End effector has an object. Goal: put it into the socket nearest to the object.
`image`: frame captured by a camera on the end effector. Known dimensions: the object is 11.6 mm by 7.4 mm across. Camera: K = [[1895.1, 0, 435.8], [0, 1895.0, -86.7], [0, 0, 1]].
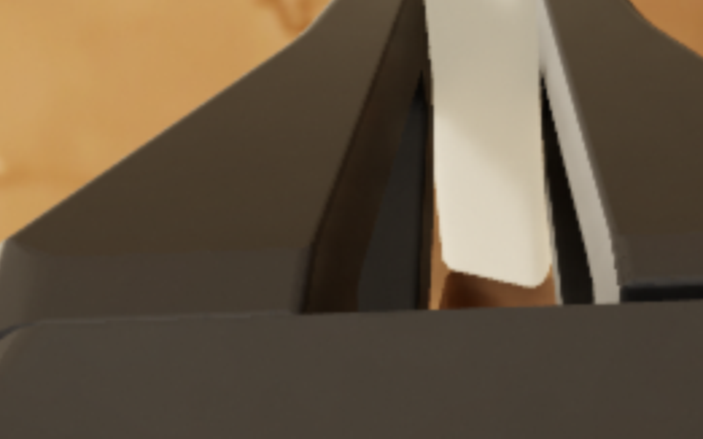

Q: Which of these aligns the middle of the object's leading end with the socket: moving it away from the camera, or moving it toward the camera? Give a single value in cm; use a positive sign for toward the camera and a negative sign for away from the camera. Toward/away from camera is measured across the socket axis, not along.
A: -0.34
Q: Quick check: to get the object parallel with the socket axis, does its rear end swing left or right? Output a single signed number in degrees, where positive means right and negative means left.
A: 1
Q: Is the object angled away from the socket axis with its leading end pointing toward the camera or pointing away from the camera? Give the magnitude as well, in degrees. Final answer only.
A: Toward, 1 degree
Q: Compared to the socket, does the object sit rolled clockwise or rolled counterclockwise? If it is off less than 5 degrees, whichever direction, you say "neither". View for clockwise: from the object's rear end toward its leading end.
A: Clockwise
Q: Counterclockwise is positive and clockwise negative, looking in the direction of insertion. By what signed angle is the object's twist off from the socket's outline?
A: -7°
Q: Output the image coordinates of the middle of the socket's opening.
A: [499, 305]
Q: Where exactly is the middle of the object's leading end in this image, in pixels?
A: [500, 258]
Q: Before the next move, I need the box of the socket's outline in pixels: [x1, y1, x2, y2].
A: [432, 264, 565, 348]
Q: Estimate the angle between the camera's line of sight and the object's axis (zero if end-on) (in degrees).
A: 38 degrees
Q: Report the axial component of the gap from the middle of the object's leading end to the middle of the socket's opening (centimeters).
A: 1.32 cm
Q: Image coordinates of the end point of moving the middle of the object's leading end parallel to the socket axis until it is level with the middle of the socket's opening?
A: [502, 330]
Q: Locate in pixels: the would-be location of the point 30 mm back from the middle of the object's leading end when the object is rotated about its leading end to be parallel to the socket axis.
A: [494, 68]
